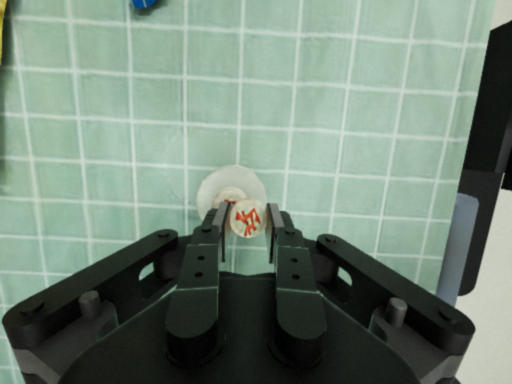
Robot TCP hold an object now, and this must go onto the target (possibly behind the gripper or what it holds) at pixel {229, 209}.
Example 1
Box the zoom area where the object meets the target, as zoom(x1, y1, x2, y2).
zoom(170, 180, 290, 300)
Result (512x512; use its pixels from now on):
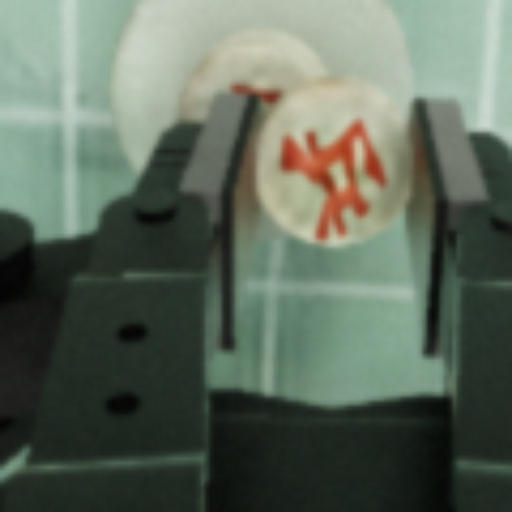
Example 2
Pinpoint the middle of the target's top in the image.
(253, 123)
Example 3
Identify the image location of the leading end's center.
(334, 151)
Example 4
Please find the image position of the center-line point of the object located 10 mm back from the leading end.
(334, 168)
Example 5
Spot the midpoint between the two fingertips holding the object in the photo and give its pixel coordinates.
(334, 171)
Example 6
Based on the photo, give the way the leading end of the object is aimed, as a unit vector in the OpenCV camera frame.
[-0.03, -0.16, 0.99]
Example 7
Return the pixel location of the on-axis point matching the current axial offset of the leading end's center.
(251, 128)
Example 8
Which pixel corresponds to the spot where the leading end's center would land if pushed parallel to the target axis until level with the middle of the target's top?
(335, 146)
